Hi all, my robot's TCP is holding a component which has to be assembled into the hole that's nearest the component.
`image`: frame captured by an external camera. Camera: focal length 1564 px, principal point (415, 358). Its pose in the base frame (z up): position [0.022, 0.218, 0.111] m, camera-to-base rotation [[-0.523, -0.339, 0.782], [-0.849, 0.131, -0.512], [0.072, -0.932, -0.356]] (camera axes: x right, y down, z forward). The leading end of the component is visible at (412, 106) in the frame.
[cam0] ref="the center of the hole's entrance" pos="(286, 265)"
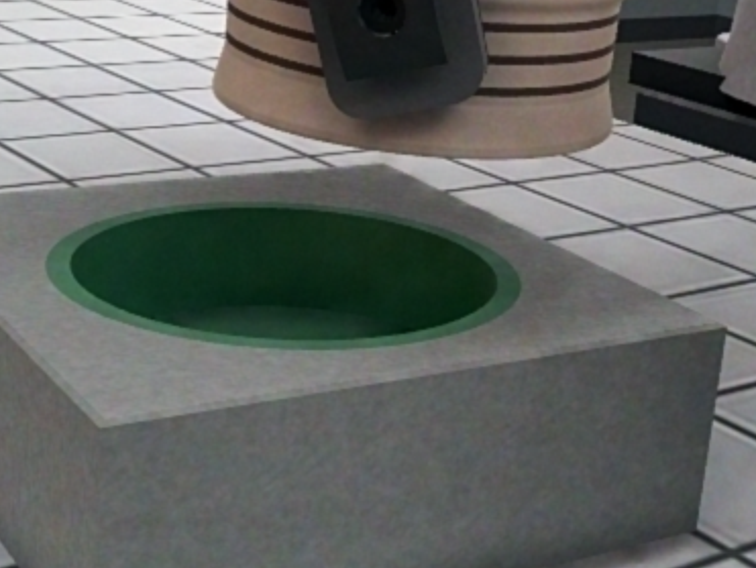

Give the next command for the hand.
Move the component 18.6 mm to the left and 16.7 mm nearer to the camera. Then guide it straight in.
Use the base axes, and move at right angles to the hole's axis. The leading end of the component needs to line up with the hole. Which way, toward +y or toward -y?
+y
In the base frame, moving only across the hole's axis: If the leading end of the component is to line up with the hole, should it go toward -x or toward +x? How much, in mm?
5.0 mm -x
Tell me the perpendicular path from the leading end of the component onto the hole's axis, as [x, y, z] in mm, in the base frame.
[-5.0, 24.5, 0.0]
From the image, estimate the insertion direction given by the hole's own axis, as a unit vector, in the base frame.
[0.00, 0.00, -1.00]
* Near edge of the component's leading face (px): (417, 157)
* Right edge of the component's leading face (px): (609, 125)
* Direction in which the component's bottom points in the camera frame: [-0.10, 0.92, 0.37]
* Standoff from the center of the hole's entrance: 23.0 mm
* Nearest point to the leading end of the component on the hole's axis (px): (293, 121)
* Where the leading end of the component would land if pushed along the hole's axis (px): (402, 242)
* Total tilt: 2°
